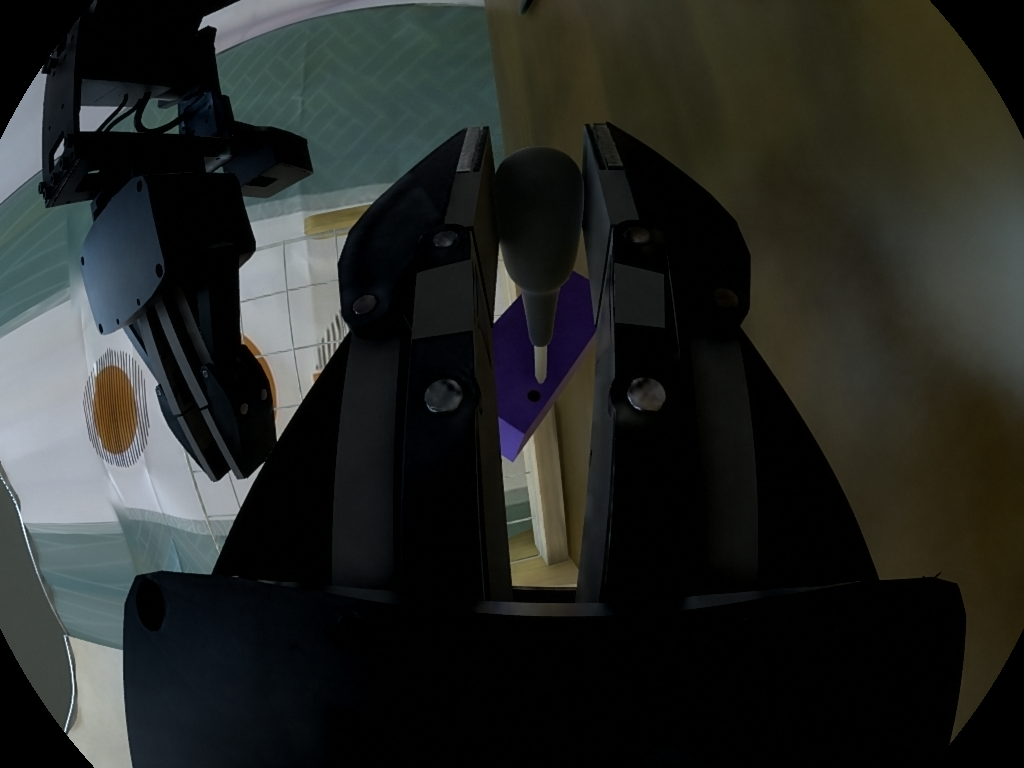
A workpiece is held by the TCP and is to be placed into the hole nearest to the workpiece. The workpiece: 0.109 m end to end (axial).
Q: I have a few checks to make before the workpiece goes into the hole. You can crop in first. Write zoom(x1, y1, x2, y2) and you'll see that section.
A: zoom(500, 330, 600, 430)
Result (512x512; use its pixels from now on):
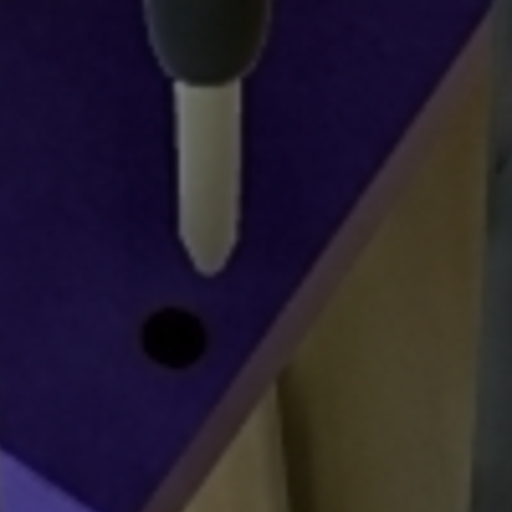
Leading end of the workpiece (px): (209, 262)
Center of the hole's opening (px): (174, 337)
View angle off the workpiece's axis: 26.3°
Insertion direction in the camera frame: [-0.11, 0.46, 0.88]
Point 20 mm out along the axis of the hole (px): (215, 224)
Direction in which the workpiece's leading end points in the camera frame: [0.07, 0.44, 0.90]
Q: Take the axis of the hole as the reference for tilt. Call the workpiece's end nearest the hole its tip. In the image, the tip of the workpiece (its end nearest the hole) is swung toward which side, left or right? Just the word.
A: right
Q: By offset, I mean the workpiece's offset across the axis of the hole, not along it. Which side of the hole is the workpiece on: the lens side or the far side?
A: the far side
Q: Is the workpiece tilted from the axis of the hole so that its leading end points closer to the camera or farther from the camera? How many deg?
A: Farther, 4.8°
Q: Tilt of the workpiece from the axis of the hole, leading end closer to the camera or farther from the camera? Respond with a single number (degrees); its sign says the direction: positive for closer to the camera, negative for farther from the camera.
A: -4.8
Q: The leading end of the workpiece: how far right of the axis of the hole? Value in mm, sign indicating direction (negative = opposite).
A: 0.6
